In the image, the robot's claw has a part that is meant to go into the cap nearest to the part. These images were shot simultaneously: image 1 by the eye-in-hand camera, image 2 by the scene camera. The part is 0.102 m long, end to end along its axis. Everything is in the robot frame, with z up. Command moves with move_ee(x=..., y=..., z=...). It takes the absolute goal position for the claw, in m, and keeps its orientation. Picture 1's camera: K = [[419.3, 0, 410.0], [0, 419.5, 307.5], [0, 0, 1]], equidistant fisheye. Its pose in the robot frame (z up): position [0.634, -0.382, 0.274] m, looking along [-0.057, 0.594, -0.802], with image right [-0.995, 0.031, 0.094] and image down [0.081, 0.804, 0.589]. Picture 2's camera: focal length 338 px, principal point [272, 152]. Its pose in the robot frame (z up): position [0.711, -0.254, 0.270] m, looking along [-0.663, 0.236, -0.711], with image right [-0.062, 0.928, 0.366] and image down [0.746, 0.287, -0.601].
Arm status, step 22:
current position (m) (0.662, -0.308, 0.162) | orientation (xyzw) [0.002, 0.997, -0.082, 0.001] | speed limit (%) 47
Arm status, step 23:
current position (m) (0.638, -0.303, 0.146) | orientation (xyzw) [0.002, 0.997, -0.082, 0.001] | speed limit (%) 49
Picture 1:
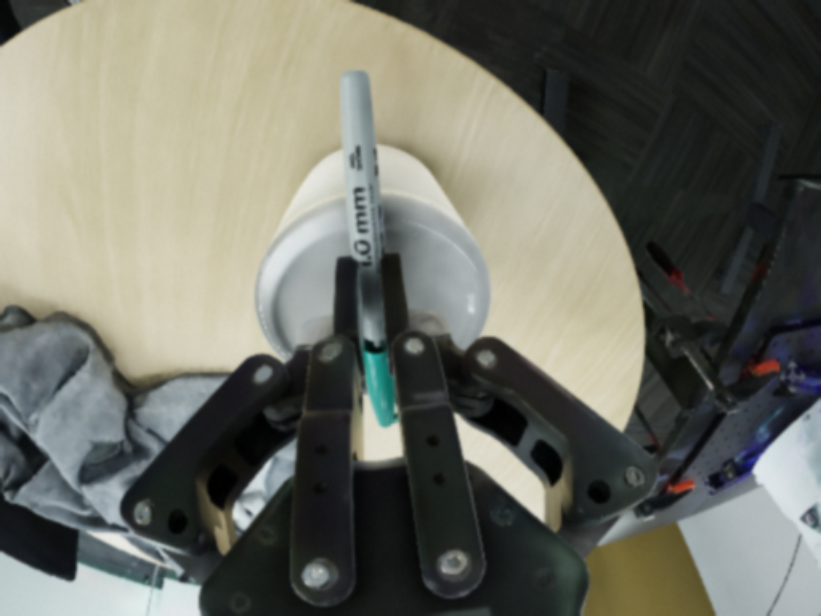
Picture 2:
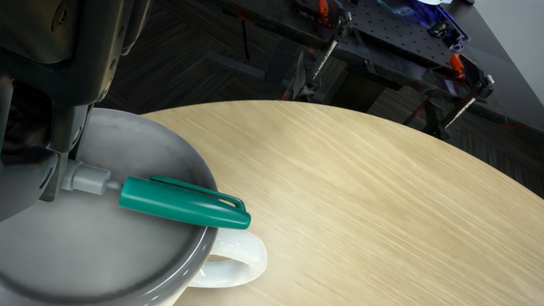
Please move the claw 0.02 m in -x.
move_ee(x=0.618, y=-0.303, z=0.146)
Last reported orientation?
[0.002, 0.997, -0.082, 0.001]
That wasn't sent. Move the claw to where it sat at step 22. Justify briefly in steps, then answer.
Now at (0.638, -0.303, 0.146)
Move by (0.024, -0.005, 0.016)
x: 0.638 + 0.024 = 0.662
y: -0.303 - 0.005 = -0.308
z: 0.146 + 0.016 = 0.162
So: move_ee(x=0.662, y=-0.308, z=0.162)
